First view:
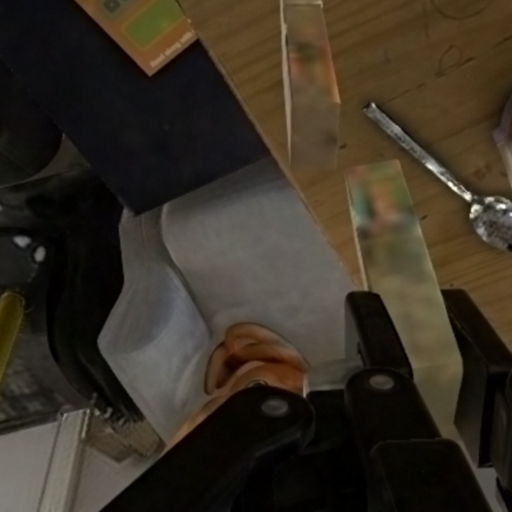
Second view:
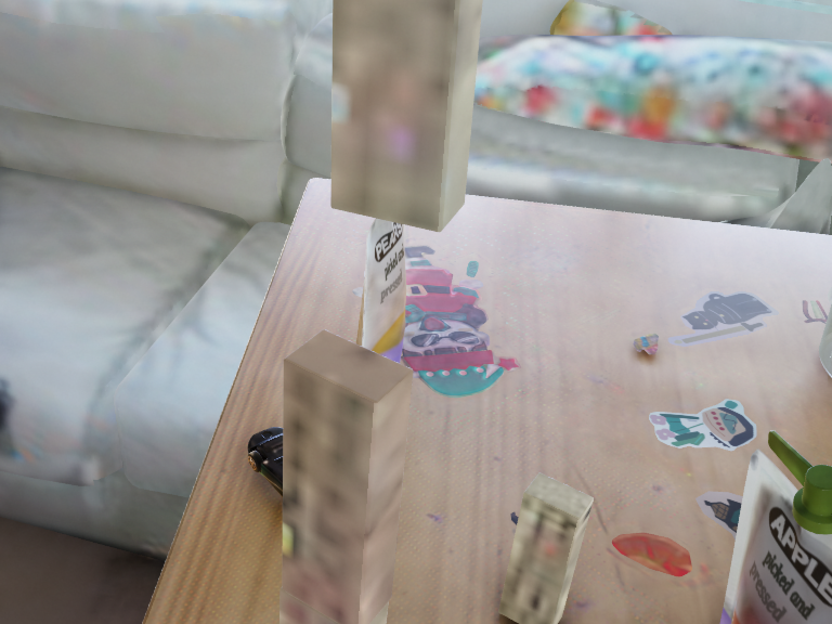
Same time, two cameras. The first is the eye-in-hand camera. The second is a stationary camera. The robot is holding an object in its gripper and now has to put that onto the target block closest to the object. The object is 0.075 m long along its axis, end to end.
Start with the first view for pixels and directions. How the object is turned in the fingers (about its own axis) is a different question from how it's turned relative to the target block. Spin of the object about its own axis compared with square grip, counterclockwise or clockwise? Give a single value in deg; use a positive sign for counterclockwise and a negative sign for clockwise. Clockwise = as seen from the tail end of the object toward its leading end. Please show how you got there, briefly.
Across its leading end, its midline runs from x=349, y=204 to x=402, y=195
Square in the fingers, that would run from x=348, y=200 to x=402, y=199
So it's rolled about 11° counterclockwise
Answer: 11
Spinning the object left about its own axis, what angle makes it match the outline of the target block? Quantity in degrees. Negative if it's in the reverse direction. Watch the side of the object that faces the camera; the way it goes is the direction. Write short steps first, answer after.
Across its leading end, its midline runs from x=349, y=204 to x=402, y=195
Matched to the target block, that would run from x=348, y=200 to x=402, y=199
So it's rolled about 10° left
Answer: -10
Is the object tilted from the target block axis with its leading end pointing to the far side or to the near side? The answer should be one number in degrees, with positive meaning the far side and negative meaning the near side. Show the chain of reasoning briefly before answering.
If it were straight, the object would be seen about 38° from end-on
It's seen about 35° from end-on
Its tail end leans 38 - 35 = 3° to the near side, so its leading end points to the far side
Answer: 3
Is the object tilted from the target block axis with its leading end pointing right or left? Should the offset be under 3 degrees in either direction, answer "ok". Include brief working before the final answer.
Leading end at x=375, y=200
50 mm back along its center line: x=407, y=321
If it were straight, that would be at x=402, y=329
The difference has a component of 6.0 px right
At about 4.42 px/mm, that's 6.0 / 4.42 = 1.4 mm
Its tail end leans asin(1.4 / 50) = 2° that way, so its leading end points left
Answer: ok
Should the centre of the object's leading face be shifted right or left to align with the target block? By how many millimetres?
left, 14.9 mm
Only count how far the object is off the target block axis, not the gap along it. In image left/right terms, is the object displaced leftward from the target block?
No
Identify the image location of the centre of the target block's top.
x=314, y=138
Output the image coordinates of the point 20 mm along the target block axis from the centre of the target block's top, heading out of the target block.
x=318, y=174
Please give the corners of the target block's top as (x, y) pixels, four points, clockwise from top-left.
x=290, y=103, x=341, y=102, x=336, y=171, x=289, y=171
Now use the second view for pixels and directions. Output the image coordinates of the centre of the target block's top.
x=348, y=363
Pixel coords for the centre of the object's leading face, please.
x=398, y=207
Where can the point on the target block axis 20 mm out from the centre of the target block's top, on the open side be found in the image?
x=352, y=287
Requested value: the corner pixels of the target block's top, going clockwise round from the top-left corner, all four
x=281, y=358, x=323, y=327, x=415, y=369, x=376, y=404
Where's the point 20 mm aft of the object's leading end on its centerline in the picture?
x=402, y=116
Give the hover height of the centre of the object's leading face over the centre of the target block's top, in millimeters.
32.6 mm
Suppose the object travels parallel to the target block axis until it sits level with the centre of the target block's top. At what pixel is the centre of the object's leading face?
x=387, y=332
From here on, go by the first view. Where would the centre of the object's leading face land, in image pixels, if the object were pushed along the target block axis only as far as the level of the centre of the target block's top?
x=362, y=138
